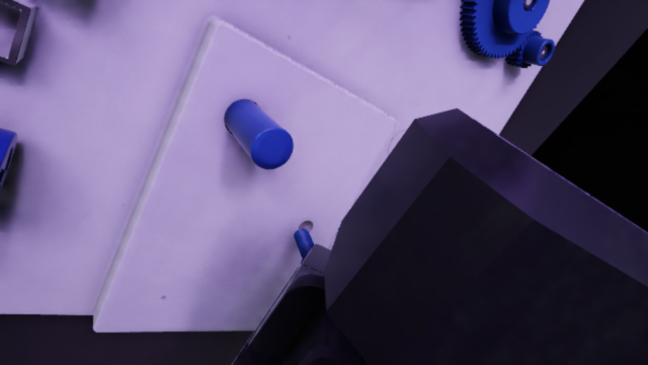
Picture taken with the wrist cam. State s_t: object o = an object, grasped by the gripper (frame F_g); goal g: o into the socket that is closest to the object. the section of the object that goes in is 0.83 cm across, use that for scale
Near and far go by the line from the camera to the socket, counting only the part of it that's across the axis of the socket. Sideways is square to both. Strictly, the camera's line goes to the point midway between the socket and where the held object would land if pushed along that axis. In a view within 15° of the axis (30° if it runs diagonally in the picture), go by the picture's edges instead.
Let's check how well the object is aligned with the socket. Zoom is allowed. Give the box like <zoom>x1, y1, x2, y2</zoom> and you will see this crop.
<zoom>240, 160, 350, 270</zoom>
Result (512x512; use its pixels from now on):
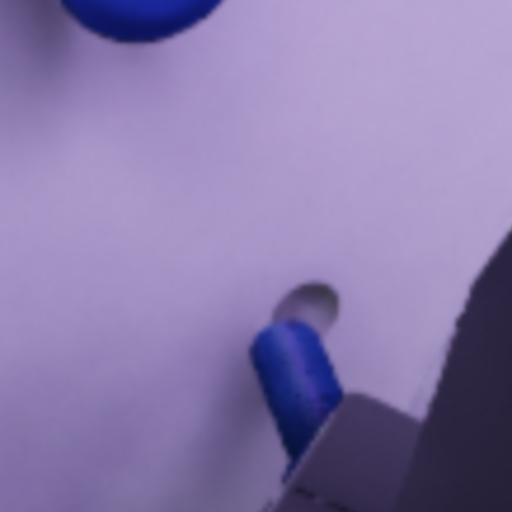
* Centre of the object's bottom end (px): (284, 345)
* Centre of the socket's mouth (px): (305, 316)
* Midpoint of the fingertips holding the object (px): (344, 459)
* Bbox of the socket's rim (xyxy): [271, 283, 339, 347]
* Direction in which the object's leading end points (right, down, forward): [-0.34, -0.54, 0.77]
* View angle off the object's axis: 45°
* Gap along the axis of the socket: 7.0 mm
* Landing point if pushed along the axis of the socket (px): (259, 312)

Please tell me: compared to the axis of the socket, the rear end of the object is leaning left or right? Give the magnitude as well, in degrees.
Left, 9°

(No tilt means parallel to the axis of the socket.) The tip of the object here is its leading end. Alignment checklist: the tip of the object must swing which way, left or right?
left

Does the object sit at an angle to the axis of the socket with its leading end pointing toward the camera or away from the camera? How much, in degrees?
Toward, 1°

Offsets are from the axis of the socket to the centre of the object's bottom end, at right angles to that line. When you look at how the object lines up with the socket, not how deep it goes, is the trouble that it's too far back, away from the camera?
No

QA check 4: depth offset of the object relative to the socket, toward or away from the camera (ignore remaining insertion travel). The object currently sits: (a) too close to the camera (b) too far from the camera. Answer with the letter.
a

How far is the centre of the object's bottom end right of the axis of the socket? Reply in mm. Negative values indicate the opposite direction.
-4.1

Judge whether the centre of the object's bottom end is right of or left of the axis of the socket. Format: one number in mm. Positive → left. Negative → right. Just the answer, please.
+4.1
